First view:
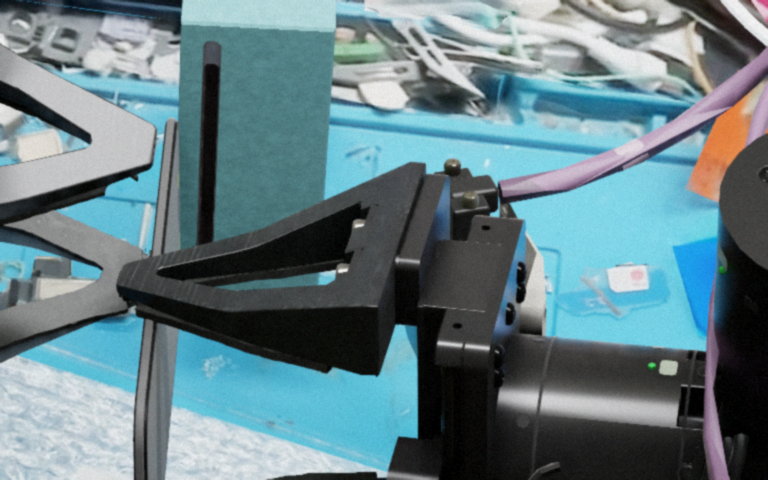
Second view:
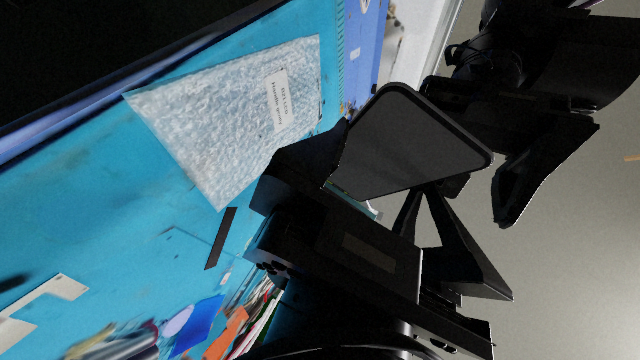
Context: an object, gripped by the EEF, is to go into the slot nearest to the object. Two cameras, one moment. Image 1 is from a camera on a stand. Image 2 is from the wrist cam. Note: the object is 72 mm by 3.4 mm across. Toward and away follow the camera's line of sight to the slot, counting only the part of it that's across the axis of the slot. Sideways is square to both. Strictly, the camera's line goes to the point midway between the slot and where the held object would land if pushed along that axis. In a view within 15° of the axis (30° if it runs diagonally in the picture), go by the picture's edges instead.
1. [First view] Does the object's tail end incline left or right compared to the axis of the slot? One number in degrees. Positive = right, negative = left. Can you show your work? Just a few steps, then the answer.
Leading end at (174,209)
50 mm back along its center line: (164,309)
If it were straight, that would be at (165,311)
The difference has a component of 1.8 px left
At about 3.61 px/mm, that's 1.8 / 3.61 = 0.5 mm
Its tail end leans asin(0.5 / 50) = 1° that way, so its leading end points right
So: -1
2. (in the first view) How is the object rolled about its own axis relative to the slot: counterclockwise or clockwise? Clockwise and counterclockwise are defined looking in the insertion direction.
counterclockwise
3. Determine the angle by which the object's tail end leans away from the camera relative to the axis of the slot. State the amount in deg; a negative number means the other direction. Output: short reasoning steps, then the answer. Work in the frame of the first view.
If it were straight, the object would be seen about 35° from end-on
It's seen about 34° from end-on
Its tail end leans 35 - 34 = 1° towards the camera, so its leading end points away from the camera
So: -1
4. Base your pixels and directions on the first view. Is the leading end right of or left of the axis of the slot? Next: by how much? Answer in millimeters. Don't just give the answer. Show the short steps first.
Leading end at (174,209), slot at (207,170)
Gap along the axis ≈ 0.5 mm
Pushed straight in, it lands at (174,208)
Its miss has a component of 30.5 px left
Scale that way ≈ 3.44 px/mm
Offset = 30.5 / 3.44 = 8.9 mm
So: 8.9 mm left
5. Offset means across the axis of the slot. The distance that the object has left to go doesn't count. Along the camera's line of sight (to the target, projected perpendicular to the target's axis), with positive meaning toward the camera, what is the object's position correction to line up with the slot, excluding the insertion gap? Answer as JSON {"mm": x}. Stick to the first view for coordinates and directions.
{"mm": 14.2}
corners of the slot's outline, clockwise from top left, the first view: (204,63), (219,64), (211,272), (196,271)
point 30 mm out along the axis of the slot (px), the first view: (203,230)
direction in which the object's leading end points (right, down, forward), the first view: [-0.01, -0.57, 0.82]
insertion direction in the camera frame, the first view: [-0.01, -0.58, 0.81]
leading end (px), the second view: (334,186)
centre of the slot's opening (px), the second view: (340,199)
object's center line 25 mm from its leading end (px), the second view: (343,180)
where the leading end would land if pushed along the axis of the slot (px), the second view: (334,186)
